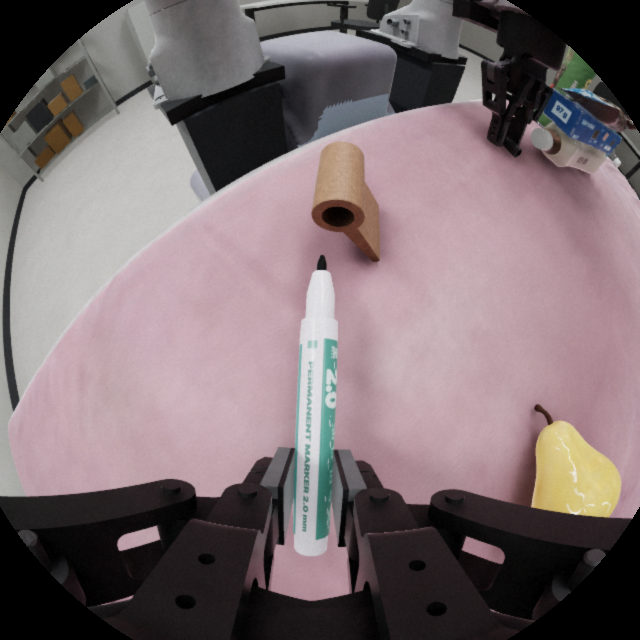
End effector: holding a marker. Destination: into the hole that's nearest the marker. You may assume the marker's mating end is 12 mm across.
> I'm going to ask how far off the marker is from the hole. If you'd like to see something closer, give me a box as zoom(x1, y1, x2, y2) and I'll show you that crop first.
zoom(230, 180, 400, 350)
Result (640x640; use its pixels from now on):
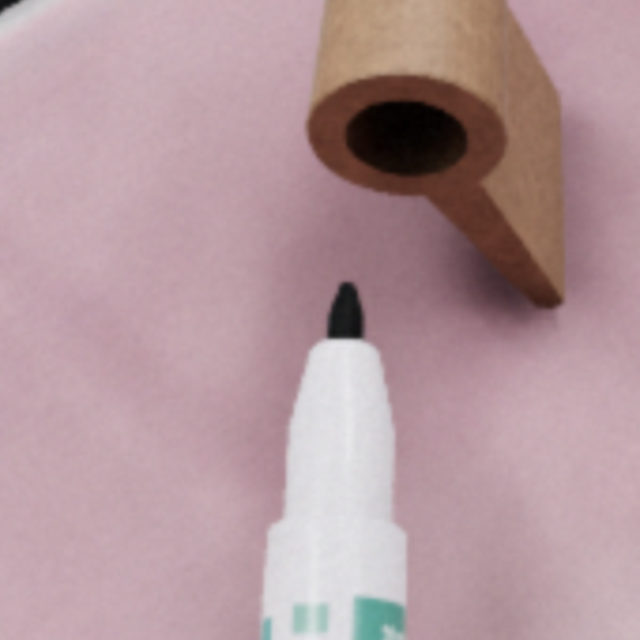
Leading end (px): (347, 286)
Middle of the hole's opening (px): (406, 140)
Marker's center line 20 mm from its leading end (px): (341, 439)
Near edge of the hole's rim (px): (411, 100)
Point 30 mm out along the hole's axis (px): (390, 341)
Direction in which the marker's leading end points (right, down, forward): [0.04, -0.96, 0.26]
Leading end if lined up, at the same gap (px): (395, 281)
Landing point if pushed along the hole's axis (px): (362, 146)
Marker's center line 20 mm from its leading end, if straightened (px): (331, 438)
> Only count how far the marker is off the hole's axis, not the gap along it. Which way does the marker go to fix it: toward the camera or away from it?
Toward the camera, 2 mm.
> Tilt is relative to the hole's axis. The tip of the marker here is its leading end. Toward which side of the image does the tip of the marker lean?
Left
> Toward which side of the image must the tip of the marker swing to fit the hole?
Right
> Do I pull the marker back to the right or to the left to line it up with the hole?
right
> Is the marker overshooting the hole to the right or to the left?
left
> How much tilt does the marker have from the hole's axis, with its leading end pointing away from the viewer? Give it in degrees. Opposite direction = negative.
0
